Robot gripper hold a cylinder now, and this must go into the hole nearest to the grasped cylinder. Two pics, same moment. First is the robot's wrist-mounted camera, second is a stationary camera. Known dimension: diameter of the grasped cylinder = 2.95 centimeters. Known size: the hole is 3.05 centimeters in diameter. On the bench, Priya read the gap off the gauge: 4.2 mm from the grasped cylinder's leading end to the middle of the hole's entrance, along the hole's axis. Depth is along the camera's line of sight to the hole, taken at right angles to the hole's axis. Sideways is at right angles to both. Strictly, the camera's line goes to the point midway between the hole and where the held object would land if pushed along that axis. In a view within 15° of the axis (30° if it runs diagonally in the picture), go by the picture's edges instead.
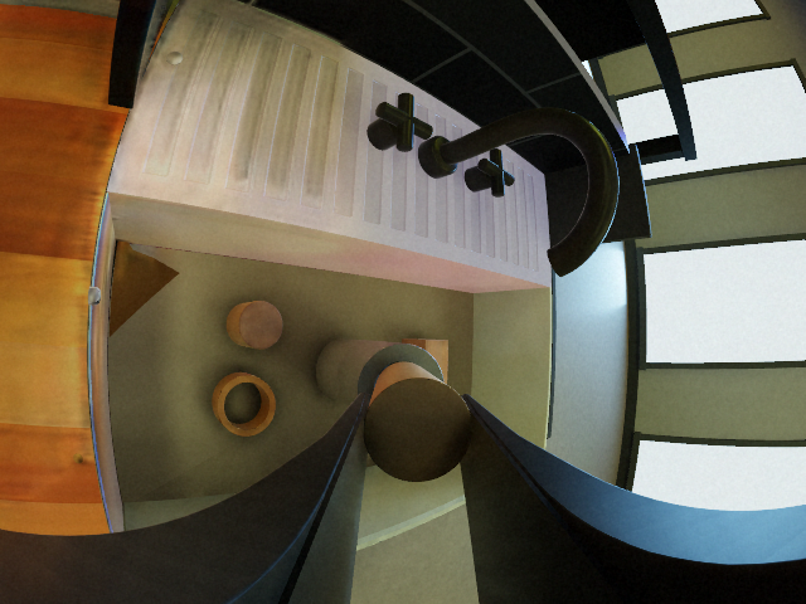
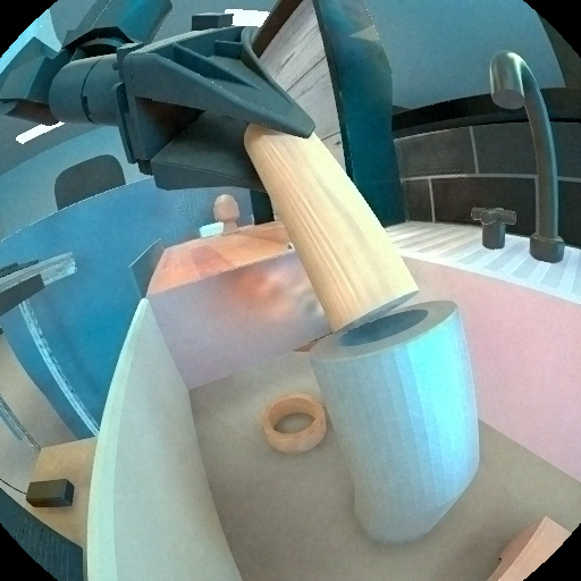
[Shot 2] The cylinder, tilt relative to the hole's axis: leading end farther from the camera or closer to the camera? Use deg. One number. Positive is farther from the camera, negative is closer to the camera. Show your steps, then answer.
If it were straight, the cylinder would be seen about 81° from end-on
It's seen about 95° from end-on
Its tail end leans 95 - 81 = 14° farther from the camera, so its leading end points closer to the camera
Answer: -14
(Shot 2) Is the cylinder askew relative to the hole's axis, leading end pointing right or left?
right
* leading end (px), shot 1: (404, 390)
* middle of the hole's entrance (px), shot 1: (402, 389)
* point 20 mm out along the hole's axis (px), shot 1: (415, 395)
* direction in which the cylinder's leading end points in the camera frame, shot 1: [-0.04, 0.12, 0.99]
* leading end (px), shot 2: (377, 313)
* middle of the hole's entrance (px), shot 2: (381, 326)
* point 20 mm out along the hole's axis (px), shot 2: (360, 265)
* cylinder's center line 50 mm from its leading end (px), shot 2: (311, 192)
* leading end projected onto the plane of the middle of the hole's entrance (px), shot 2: (381, 326)
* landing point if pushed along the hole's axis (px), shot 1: (401, 389)
